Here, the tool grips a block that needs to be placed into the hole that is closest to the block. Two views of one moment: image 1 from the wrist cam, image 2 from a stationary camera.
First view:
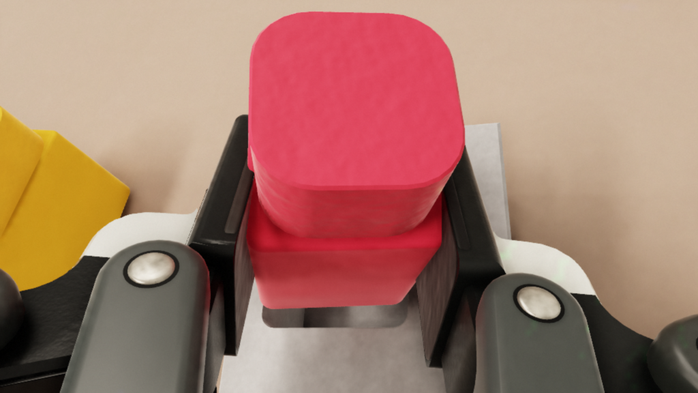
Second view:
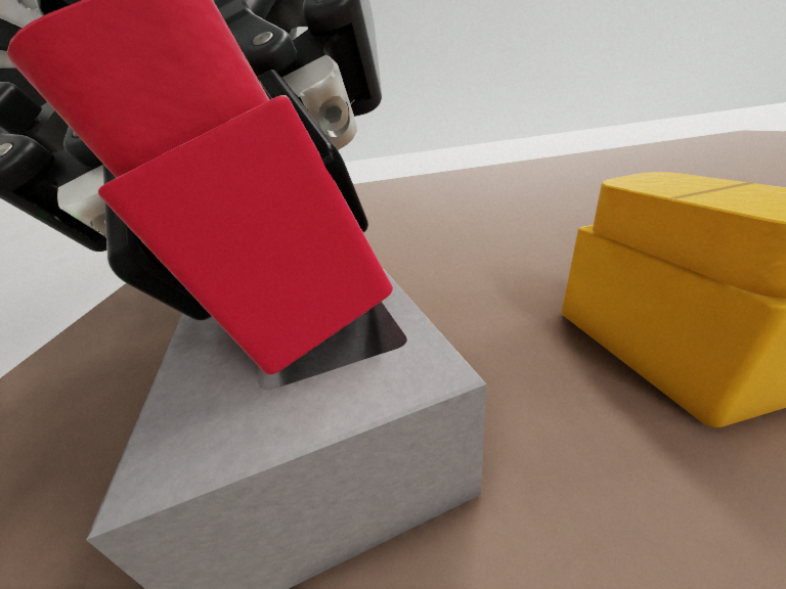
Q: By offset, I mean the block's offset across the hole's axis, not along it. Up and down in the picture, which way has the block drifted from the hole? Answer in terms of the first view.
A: Up

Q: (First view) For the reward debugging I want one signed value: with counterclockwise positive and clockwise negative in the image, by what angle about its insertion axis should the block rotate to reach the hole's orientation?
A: -6°

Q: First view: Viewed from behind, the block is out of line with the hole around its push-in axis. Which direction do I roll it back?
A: Clockwise

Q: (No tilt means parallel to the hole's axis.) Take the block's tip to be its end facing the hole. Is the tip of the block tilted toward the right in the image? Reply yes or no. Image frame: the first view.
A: no

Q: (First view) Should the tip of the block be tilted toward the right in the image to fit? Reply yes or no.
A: yes

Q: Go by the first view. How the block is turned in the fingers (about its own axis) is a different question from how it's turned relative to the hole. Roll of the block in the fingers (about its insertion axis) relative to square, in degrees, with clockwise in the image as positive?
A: -7°

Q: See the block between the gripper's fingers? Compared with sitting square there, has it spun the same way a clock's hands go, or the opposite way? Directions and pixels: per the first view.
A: It has spun the opposite way to a clock's hands, by 7°.

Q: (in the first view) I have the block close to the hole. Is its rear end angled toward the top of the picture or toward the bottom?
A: Bottom
